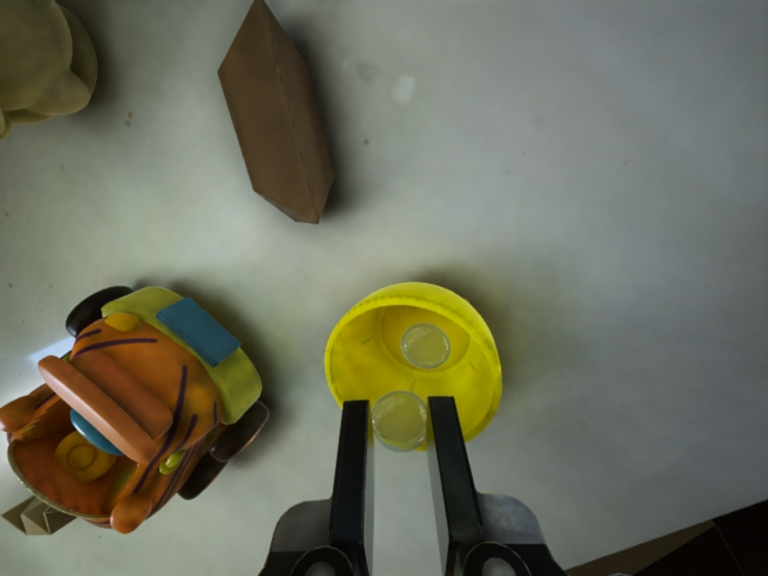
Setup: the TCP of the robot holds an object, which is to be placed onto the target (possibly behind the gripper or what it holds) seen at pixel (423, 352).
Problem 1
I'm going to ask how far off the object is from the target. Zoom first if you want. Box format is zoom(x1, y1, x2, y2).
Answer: zoom(330, 290, 480, 440)
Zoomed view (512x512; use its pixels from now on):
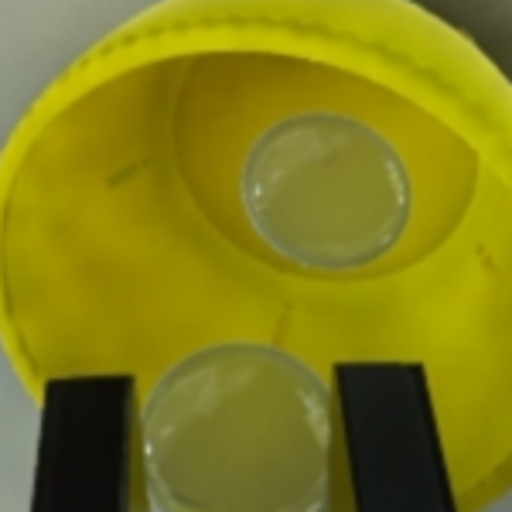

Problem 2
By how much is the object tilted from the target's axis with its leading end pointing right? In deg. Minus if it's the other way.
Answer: -12

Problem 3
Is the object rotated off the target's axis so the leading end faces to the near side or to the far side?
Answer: Far side

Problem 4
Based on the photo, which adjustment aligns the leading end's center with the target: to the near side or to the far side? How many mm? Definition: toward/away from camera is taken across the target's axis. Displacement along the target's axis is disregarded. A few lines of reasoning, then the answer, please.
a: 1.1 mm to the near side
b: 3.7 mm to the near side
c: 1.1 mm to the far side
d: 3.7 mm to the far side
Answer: Leading end at [242, 431], target at [318, 214]
Gap along the axis ≈ 32.9 mm
Pushed straight on, it lands at [304, 238]
Its miss has a component of 27.1 px to the far side
Scale that way ≈ 7.42 px/mm
Offset = 27.1 / 7.42 = 3.7 mm
So: b
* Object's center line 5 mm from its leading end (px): [243, 466]
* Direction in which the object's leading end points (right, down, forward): [0.02, -0.26, 0.97]
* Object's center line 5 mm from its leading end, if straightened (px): [229, 470]
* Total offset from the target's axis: 3.7 mm
